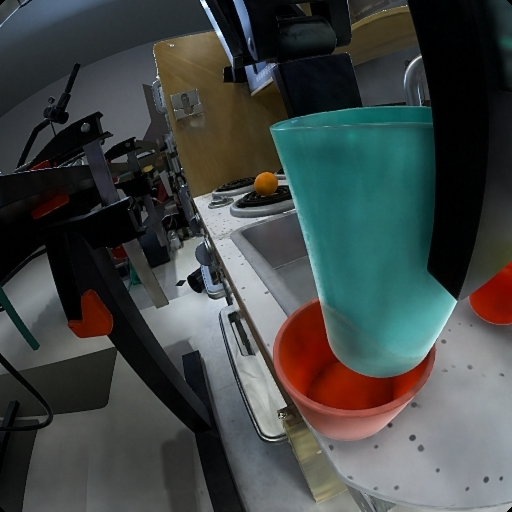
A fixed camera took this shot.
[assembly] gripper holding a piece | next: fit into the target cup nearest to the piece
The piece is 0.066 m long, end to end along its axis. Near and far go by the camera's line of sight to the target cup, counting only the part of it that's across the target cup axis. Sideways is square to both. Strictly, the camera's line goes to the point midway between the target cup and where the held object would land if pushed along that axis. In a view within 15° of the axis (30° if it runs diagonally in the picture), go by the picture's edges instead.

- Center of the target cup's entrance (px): [355, 339]
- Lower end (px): [380, 330]
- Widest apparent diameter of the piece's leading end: 105 px
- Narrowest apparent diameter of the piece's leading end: 87 px
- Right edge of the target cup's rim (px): [429, 342]
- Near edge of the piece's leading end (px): [376, 379]
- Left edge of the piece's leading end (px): [328, 326]
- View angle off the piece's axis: 38 degrees
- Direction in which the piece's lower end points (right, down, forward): [0.24, 0.81, 0.53]
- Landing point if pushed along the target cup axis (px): [379, 337]
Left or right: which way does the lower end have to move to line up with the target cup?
Left
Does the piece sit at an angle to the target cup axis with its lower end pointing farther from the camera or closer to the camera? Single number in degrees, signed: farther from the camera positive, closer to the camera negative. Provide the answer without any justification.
6
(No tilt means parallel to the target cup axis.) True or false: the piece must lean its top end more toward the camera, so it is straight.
False
